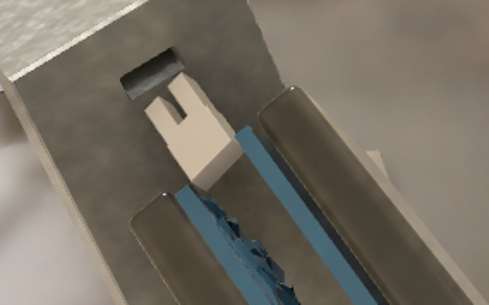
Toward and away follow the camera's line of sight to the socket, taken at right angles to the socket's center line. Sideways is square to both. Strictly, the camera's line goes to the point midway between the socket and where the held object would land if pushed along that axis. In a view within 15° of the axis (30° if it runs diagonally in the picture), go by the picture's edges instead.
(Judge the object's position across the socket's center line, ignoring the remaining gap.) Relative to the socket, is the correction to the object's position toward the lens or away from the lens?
Toward the lens

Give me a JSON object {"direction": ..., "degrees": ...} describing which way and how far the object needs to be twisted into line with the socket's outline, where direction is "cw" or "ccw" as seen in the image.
{"direction": "cw", "degrees": 22}

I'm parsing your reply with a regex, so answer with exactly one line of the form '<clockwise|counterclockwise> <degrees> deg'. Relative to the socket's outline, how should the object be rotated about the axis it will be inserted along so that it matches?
clockwise 22 deg

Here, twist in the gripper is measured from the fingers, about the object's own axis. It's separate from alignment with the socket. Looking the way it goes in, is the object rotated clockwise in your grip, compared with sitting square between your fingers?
No

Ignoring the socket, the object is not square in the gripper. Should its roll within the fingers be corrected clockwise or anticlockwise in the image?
Clockwise

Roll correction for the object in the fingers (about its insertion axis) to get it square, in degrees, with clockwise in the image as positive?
8°
